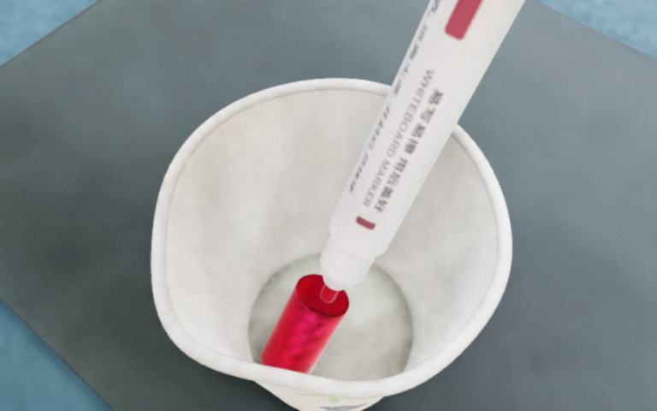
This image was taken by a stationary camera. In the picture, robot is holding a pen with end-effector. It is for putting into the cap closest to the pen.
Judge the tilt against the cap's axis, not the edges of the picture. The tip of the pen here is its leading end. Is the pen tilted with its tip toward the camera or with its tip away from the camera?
It's tilted 6° with its tip away from the camera.
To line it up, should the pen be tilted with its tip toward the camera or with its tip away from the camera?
Tilt it 6° with its tip toward the camera.
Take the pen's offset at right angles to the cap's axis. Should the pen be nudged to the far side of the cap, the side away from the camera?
Yes
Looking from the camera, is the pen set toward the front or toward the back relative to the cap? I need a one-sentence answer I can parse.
It is set toward the front.
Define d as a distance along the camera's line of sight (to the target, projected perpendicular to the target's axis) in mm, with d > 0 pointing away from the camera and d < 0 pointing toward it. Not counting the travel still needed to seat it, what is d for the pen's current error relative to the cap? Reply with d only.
-6
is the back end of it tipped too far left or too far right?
left
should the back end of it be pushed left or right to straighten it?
right
